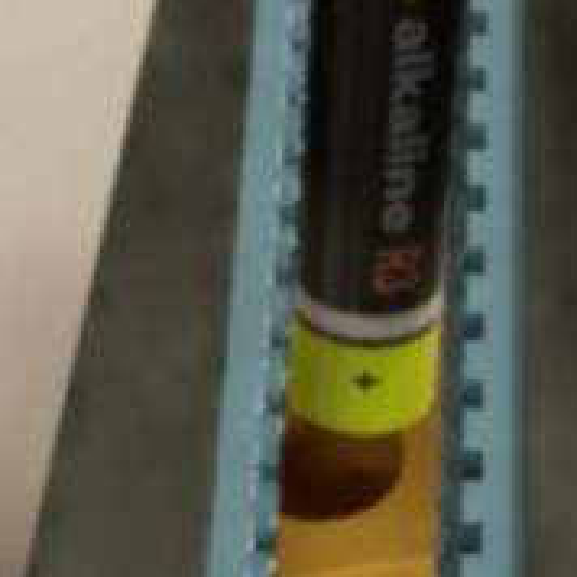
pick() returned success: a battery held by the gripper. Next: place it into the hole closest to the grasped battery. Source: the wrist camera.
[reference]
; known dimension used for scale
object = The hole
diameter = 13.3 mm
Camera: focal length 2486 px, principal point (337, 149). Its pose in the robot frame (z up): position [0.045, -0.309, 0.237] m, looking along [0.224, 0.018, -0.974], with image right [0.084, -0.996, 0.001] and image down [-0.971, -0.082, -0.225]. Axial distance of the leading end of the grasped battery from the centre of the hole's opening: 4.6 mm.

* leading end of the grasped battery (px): (358, 408)
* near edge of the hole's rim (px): (307, 521)
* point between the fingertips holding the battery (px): (384, 8)
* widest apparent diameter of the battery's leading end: 142 px
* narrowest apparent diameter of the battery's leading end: 85 px
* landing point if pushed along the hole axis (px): (355, 451)
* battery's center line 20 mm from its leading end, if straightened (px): (375, 198)
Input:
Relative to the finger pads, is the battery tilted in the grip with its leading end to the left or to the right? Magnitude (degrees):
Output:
0°
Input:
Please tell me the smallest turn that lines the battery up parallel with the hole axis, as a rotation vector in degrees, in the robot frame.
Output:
[0, -10, 0]
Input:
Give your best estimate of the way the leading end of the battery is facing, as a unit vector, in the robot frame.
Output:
[-0.72, -0.01, -0.70]
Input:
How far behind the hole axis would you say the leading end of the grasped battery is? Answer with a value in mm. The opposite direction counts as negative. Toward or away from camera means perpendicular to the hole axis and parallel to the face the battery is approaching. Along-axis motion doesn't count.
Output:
0.2
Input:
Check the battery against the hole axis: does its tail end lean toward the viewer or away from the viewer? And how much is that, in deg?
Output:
10° away
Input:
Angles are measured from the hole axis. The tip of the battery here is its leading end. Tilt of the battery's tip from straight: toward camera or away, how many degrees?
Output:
Toward, 10°
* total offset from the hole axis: 3.0 mm
